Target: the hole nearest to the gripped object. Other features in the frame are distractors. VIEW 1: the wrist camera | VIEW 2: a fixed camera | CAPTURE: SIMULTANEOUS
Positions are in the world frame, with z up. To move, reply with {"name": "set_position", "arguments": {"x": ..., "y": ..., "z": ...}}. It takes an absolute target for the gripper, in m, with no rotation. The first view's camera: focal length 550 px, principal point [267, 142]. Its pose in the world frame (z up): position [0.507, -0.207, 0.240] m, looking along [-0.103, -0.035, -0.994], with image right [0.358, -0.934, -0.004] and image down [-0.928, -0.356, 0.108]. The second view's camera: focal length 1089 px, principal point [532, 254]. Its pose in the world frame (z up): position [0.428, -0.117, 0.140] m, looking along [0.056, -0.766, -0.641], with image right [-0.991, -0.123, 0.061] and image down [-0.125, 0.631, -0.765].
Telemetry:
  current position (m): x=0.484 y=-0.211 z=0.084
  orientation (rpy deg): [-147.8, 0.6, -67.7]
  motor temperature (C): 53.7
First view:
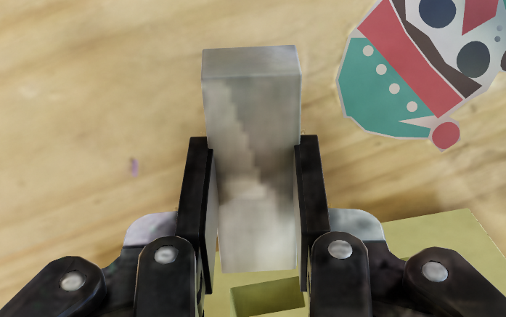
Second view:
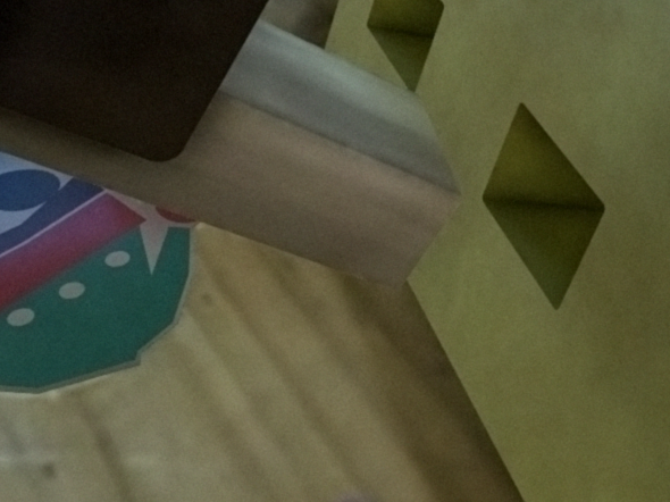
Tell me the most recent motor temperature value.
53.7 C
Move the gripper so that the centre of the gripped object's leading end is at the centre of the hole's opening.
{"name": "set_position", "arguments": {"x": 0.469, "y": -0.220, "z": 0.078}}
